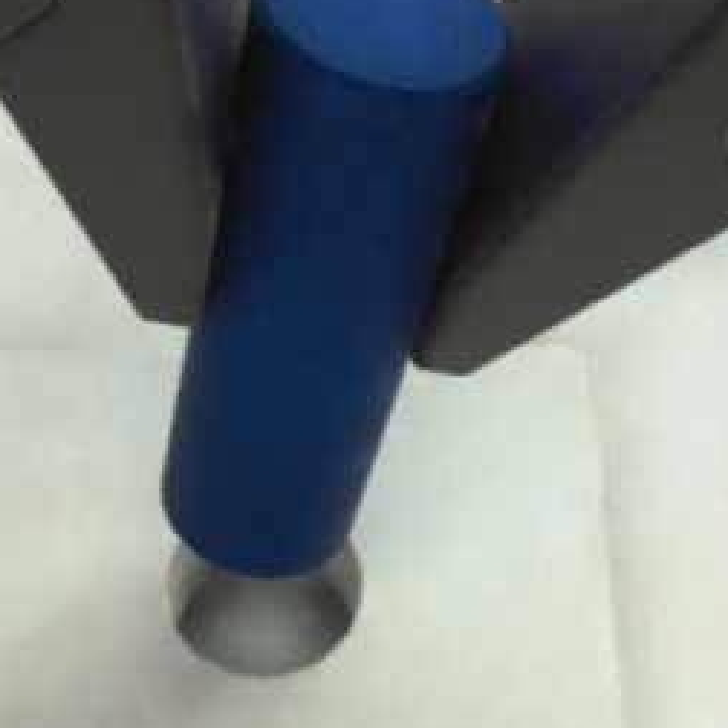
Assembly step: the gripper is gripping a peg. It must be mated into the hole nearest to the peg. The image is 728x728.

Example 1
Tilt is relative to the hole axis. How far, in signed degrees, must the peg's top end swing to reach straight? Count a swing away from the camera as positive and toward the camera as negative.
-11°
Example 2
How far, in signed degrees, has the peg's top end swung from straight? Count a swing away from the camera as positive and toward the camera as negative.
+11°
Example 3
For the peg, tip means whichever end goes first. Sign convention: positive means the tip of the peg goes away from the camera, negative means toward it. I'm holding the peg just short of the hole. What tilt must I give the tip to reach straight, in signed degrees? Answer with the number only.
11
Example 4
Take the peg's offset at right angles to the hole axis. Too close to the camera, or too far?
Too far.
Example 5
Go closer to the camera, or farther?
Closer.
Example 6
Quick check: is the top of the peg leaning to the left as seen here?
No.
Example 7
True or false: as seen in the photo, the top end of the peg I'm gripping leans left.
False
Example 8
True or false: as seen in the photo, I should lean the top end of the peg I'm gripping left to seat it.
True
